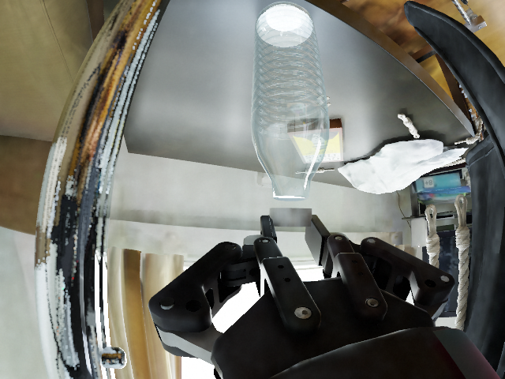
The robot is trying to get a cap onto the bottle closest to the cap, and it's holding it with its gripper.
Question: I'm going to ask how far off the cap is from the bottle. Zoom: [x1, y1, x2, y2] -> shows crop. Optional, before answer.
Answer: [250, 180, 350, 280]
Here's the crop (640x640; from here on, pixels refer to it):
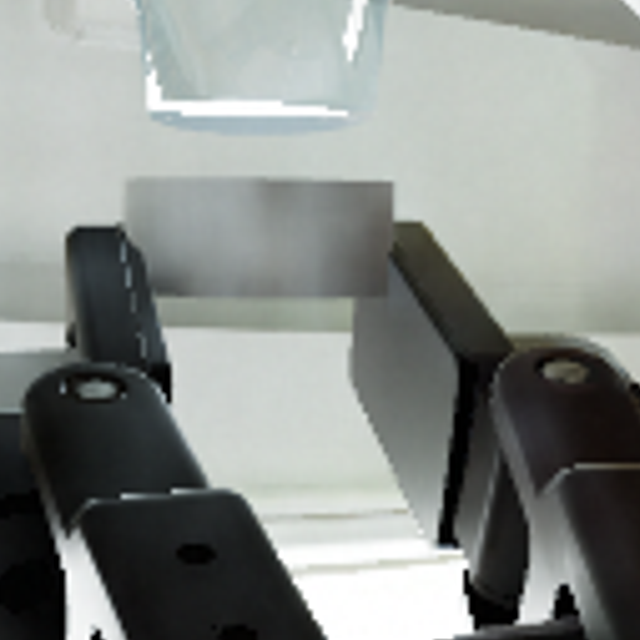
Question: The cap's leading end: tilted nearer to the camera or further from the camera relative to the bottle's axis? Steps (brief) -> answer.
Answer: If it were straight, the cap would be seen about 82° from end-on
It's seen about 89° from end-on
Its rear end leans 89 - 82 = 7° further from the camera, so its leading end points nearer to the camera
So: Nearer
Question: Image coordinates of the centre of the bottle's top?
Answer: (262, 115)
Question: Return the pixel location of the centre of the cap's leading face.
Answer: (259, 181)
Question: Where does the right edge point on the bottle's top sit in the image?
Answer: (378, 115)
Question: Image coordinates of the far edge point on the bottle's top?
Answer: (262, 135)
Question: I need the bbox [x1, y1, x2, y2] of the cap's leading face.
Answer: [124, 177, 395, 183]
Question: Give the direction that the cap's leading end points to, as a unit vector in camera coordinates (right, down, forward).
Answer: [0.02, -1.00, 0.10]
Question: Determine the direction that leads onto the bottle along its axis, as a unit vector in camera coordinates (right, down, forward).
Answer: [0.03, -0.98, 0.22]
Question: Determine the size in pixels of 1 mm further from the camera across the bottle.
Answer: 1.7
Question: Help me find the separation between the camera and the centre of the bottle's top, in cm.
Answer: 16.6 cm
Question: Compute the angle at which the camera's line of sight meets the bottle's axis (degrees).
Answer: 79
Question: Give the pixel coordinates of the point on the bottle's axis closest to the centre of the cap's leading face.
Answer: (262, 180)
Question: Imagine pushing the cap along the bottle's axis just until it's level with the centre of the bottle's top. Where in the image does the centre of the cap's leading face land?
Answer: (259, 116)
